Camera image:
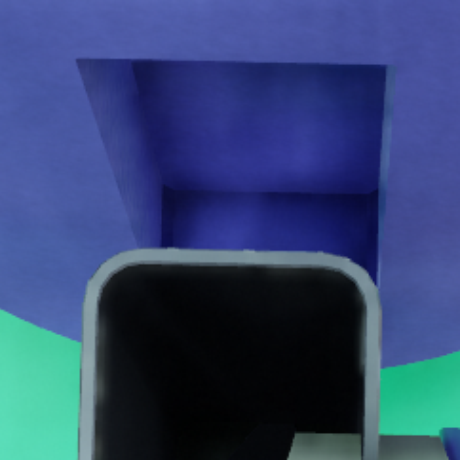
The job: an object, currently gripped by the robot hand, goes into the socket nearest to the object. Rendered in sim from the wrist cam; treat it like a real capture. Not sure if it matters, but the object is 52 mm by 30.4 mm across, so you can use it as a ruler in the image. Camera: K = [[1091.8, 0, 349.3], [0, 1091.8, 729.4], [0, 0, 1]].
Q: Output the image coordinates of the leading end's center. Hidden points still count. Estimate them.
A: (254, 346)
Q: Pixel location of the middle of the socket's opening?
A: (255, 214)
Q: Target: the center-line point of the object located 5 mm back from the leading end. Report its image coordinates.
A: (253, 386)
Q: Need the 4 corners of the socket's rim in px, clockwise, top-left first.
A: (74, 57), (396, 65), (376, 318), (160, 314)
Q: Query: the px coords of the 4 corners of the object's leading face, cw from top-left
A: (104, 244), (362, 251), (356, 416), (181, 411)
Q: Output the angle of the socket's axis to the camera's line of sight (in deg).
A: 59
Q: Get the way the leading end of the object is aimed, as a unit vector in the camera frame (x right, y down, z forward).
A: [0.02, -1.00, 0.03]
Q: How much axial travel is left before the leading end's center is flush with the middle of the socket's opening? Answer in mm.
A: 17 mm
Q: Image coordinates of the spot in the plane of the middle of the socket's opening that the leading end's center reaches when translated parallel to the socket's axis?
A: (257, 216)
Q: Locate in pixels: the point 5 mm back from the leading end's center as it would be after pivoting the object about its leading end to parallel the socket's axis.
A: (253, 385)
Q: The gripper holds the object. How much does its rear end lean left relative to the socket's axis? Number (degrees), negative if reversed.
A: 0
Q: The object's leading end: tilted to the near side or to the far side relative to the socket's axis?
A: Near side
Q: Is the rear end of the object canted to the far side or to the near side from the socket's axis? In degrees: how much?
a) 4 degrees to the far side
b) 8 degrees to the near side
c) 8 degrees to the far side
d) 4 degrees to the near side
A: a
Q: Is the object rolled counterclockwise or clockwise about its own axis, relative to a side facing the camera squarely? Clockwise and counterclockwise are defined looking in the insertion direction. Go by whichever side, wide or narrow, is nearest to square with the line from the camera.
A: Counterclockwise
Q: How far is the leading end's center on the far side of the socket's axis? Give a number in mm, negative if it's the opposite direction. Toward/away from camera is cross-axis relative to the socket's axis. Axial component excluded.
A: 0
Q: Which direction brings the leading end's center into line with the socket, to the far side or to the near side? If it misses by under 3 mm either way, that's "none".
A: none
